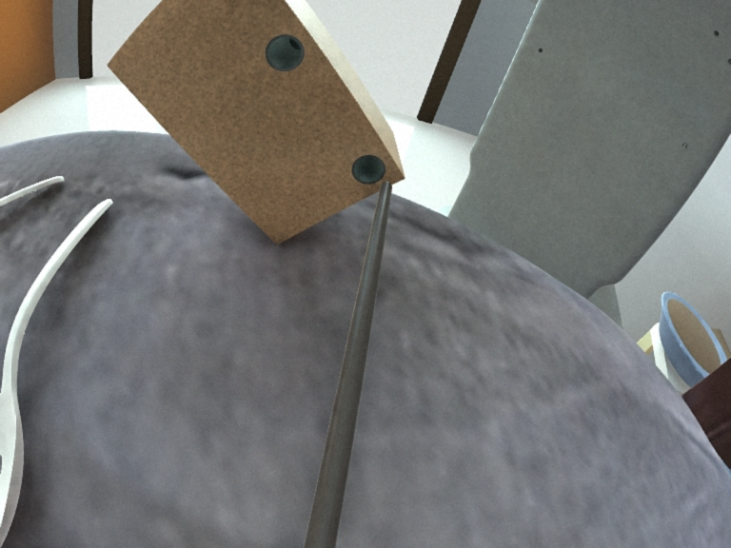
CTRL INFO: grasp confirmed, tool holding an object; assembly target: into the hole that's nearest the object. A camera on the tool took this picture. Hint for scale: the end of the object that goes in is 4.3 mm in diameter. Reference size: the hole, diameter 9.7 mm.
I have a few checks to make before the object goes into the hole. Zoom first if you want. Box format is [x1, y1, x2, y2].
[350, 130, 450, 230]
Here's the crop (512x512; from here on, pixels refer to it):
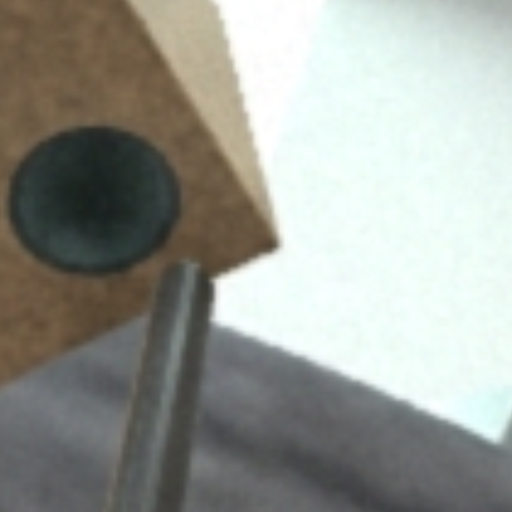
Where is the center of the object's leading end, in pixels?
[186, 281]
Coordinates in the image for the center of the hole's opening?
[93, 203]
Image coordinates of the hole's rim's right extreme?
[167, 194]
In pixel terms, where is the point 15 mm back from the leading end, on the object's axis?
[162, 412]
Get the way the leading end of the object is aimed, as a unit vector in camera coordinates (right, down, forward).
[0.14, -0.71, 0.69]
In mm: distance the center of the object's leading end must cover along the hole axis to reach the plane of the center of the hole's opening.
5.3 mm
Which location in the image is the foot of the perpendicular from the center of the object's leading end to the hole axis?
[97, 242]
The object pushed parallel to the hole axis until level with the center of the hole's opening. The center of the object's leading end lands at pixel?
[180, 241]
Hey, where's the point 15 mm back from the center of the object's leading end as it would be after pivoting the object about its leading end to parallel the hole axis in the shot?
[206, 414]
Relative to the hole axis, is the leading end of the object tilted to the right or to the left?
Right
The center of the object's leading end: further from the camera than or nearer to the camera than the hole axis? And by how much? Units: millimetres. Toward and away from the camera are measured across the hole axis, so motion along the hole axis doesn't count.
3.7 mm further
